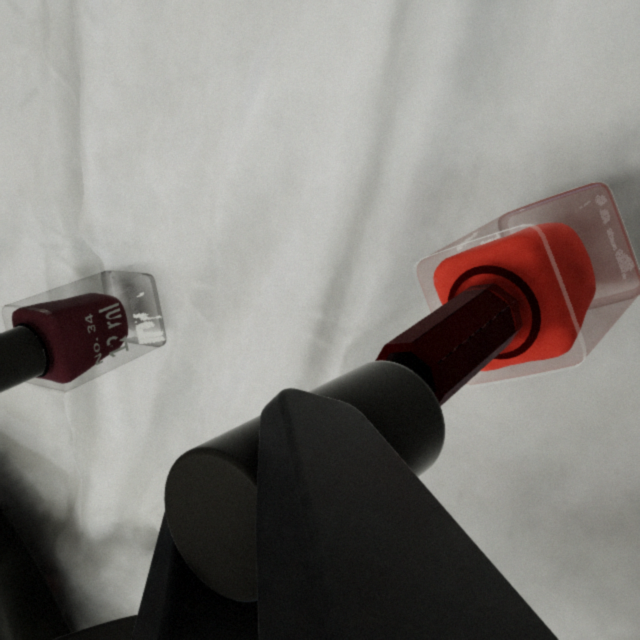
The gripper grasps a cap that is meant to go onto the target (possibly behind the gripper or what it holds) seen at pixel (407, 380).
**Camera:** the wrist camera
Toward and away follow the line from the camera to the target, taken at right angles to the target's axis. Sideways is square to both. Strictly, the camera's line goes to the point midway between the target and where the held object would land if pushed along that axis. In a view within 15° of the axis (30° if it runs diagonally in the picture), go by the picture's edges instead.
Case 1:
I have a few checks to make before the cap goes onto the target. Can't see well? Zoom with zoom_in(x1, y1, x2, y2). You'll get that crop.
zoom_in(190, 250, 570, 630)
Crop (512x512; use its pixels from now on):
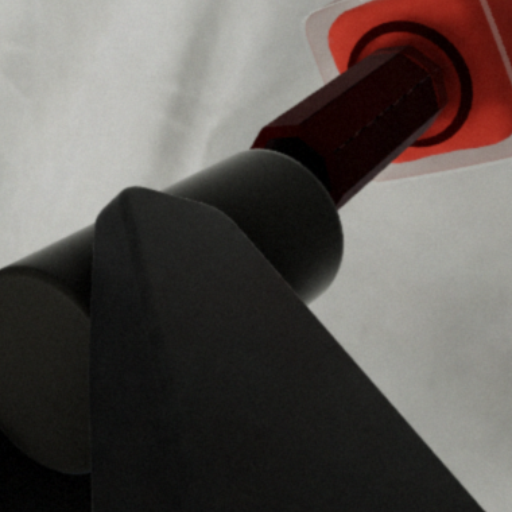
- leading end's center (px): (270, 227)
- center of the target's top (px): (293, 175)
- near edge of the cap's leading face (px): (325, 185)
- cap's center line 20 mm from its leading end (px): (153, 301)
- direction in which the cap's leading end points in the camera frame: [0.58, -0.22, 0.78]
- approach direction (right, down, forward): [0.58, -0.32, 0.75]
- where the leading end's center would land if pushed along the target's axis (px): (326, 181)
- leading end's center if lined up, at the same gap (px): (236, 219)
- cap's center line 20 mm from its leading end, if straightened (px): (155, 323)

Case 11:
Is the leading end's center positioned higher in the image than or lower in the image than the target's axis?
lower

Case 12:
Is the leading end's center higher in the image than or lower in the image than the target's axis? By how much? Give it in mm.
2.8 mm lower

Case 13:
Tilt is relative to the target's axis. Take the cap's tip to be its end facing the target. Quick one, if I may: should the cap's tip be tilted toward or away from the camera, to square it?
Toward

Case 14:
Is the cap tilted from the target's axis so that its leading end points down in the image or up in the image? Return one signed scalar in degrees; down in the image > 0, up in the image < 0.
5

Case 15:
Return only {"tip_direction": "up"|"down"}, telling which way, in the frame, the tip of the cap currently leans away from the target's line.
{"tip_direction": "down"}

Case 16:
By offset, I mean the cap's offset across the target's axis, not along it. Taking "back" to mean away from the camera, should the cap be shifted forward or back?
back

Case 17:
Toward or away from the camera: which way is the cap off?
Toward the camera
